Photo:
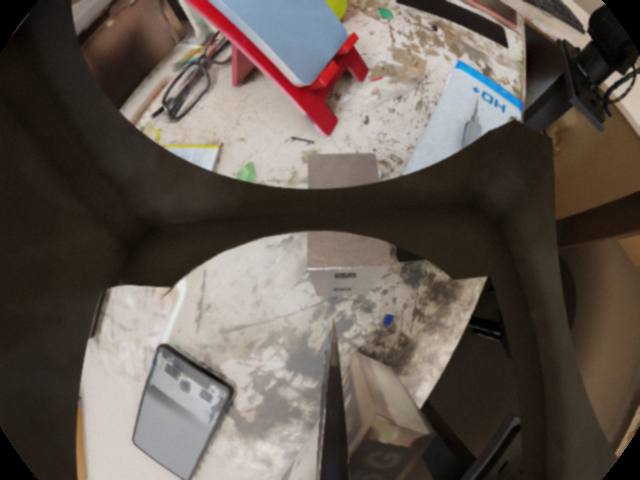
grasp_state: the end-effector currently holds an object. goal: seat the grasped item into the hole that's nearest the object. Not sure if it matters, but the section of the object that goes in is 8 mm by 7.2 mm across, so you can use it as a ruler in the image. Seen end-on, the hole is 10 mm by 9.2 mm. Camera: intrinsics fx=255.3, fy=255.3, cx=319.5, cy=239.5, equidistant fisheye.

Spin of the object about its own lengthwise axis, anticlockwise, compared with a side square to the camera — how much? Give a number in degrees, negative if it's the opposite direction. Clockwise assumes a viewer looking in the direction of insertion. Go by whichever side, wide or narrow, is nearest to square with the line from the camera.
-17

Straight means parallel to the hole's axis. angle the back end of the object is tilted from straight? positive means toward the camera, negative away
+8°

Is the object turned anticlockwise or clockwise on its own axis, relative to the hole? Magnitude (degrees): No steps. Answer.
Clockwise, 16°

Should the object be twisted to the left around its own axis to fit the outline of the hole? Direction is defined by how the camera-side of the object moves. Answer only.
Yes
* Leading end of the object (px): (330, 320)
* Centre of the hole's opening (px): (346, 275)
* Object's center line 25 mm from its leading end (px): (331, 384)
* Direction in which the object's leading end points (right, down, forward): [-0.01, -0.87, 0.50]
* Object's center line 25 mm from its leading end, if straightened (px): (332, 383)
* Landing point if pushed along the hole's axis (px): (329, 276)
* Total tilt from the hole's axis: 8°
